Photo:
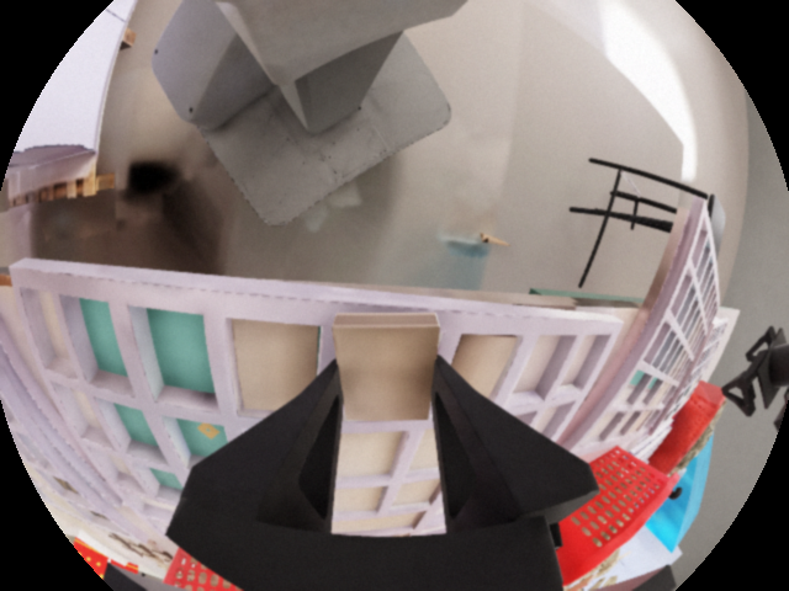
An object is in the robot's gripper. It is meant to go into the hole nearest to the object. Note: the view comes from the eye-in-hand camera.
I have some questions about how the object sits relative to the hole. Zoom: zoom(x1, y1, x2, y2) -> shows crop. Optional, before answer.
zoom(290, 160, 550, 420)
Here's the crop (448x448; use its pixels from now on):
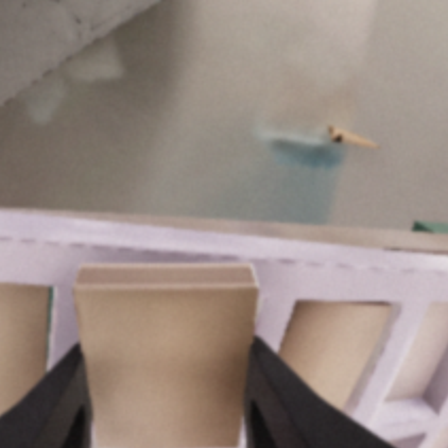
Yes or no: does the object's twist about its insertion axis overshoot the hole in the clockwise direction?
No
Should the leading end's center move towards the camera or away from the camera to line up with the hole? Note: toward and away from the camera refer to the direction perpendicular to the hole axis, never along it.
away
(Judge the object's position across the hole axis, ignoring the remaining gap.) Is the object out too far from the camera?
No
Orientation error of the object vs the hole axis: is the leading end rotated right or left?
right
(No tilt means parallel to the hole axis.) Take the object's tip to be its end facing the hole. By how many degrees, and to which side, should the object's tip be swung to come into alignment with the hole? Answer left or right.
13 degrees, left
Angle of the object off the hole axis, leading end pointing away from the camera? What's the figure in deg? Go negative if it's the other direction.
-1
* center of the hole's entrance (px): (172, 382)
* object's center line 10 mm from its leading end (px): (166, 382)
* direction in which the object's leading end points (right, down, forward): [-0.02, -0.46, 0.89]
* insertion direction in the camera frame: [-0.24, -0.39, 0.89]
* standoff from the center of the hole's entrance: 6.9 mm
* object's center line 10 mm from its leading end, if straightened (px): (176, 379)
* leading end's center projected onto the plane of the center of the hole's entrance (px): (161, 338)
